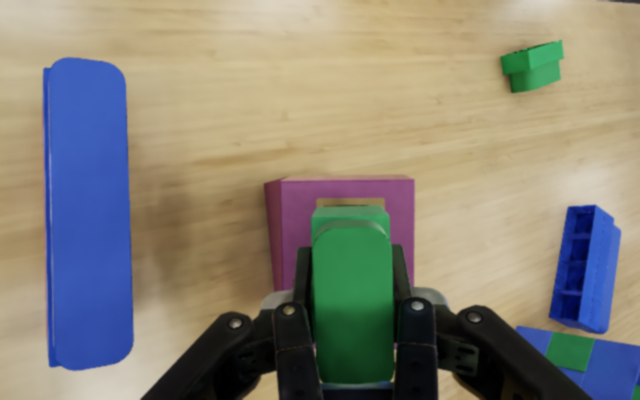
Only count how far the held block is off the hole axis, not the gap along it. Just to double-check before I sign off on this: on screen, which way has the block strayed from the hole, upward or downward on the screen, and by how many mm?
Upward, 2.9 mm
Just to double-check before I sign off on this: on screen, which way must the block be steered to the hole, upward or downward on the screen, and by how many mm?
Downward, 2.9 mm
